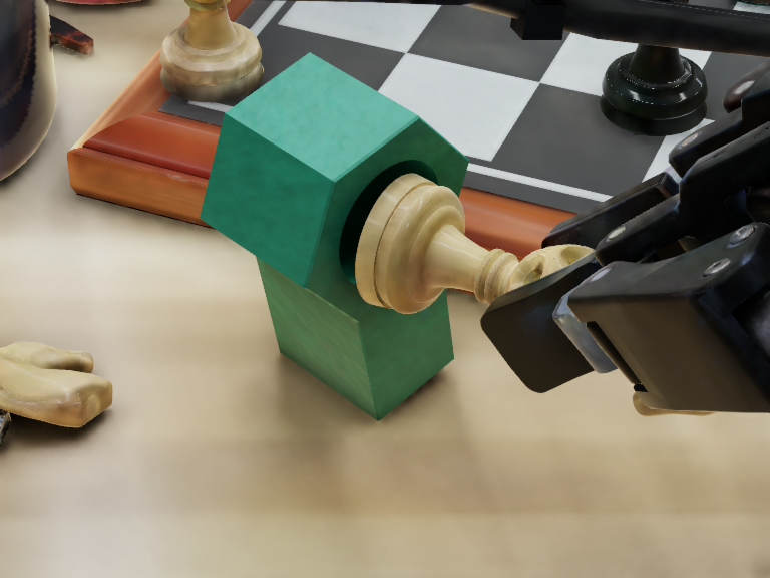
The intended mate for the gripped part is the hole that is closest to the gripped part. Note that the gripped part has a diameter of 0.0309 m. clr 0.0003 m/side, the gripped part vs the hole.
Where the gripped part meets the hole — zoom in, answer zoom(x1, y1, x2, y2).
zoom(300, 50, 640, 390)
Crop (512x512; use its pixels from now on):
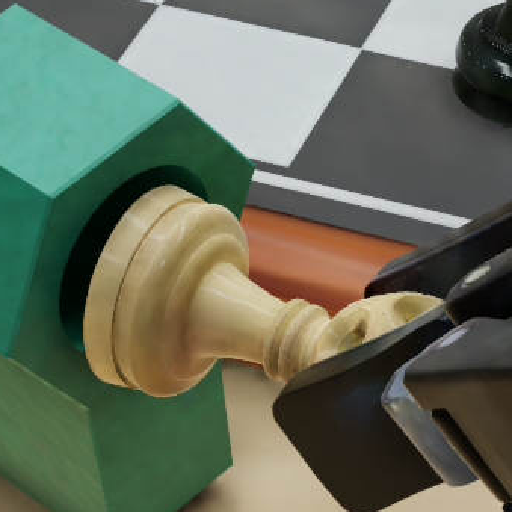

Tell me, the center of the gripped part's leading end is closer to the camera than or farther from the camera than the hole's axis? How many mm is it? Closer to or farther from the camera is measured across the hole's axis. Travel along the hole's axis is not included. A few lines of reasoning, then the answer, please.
Leading end at [142, 284], hole at [135, 260]
Gap along the axis ≈ 3.3 mm
Pushed straight in, it lands at [126, 274]
Its miss has a component of 0.1 px closer to the camera
Scale that way ≈ 3.82 px/mm
Offset = 0.1 / 3.82 = 0.0 mm
Answer: 0.0 mm

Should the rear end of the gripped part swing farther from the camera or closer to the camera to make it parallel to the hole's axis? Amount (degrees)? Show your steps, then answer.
If it were straight, the gripped part would be seen about 56° from end-on
It's seen about 62° from end-on
Its rear end leans 62 - 56 = 6° farther from the camera, so its leading end points closer to the camera
Answer: closer, 6 degrees

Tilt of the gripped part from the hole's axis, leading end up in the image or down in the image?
down
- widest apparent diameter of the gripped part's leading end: 208 px
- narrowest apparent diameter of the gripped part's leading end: 97 px
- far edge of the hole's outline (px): [185, 292]
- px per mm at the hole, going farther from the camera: 3.8
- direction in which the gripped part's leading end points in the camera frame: [-0.83, -0.32, 0.46]
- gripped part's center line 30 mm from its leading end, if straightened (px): [287, 376]
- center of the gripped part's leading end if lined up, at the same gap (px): [151, 270]
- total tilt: 12 degrees
